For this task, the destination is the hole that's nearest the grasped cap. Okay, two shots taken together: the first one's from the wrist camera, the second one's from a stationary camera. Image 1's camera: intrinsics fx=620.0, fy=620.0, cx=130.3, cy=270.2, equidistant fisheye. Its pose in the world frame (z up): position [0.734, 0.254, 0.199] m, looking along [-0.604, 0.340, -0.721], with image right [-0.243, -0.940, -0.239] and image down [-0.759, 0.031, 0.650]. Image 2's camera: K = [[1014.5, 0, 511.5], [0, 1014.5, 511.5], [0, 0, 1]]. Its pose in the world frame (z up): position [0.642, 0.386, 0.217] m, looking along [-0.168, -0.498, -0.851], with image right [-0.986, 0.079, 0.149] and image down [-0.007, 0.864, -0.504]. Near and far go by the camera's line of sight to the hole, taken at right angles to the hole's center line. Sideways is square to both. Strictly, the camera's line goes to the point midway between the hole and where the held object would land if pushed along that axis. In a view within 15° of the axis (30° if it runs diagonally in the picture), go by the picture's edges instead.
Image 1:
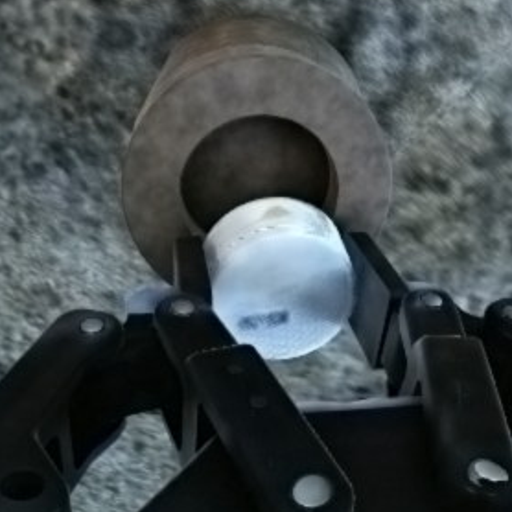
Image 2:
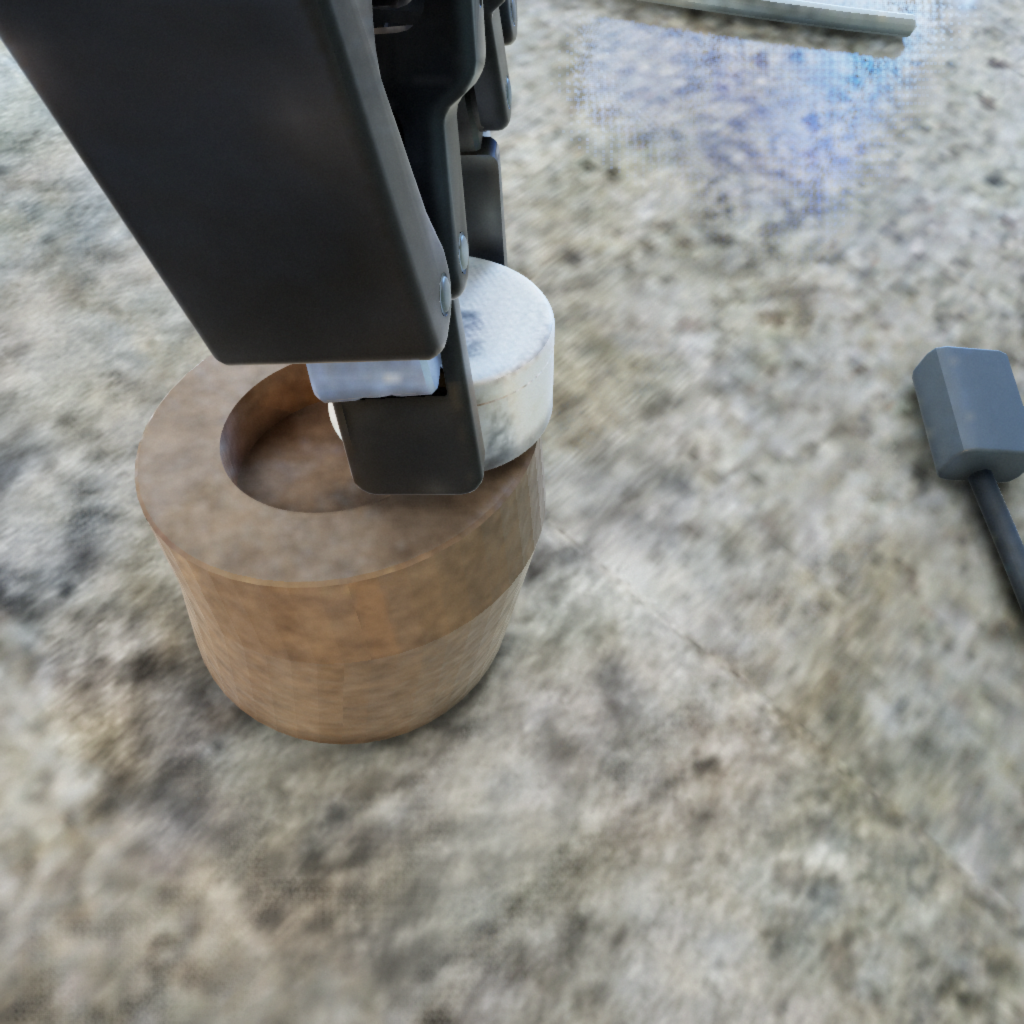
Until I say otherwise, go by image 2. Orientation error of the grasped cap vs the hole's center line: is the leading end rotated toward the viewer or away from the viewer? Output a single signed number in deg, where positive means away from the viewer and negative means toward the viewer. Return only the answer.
0
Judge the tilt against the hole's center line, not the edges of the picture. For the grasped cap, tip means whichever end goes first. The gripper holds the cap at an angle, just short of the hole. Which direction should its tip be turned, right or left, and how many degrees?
Right, 6 degrees
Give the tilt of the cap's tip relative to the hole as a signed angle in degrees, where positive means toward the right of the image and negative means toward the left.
-6°
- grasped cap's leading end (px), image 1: (271, 262)
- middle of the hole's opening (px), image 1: (260, 193)
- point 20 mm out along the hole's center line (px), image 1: (269, 223)
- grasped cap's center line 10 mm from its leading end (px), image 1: (277, 282)
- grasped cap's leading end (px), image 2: (441, 400)
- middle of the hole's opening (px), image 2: (337, 425)
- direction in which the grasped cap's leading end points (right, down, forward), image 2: [-0.03, 0.69, 0.72]
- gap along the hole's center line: 0.0026 m
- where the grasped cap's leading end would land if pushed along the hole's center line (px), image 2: (442, 411)
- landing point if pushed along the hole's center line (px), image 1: (270, 258)
